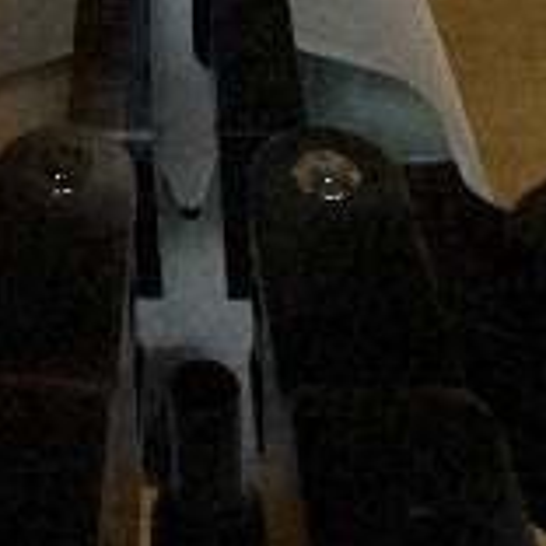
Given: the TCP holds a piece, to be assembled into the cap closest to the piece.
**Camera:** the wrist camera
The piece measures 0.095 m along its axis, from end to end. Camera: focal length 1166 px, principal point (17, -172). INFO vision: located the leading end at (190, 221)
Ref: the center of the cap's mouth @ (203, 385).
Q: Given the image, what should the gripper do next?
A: Tilt the piece's tail end 7 deg away from the camera, pivoting on its leading end. Then slide it straight in.
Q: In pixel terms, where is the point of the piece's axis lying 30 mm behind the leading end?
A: (182, 33)
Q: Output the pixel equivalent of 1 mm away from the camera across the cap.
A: 5.9
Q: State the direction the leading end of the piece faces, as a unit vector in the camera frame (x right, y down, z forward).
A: [0.10, 0.88, 0.47]
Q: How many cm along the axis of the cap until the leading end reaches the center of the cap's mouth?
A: 2.7 cm
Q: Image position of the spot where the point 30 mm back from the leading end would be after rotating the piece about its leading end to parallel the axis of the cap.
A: (177, 14)
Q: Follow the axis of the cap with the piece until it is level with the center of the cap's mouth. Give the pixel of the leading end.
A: (200, 384)
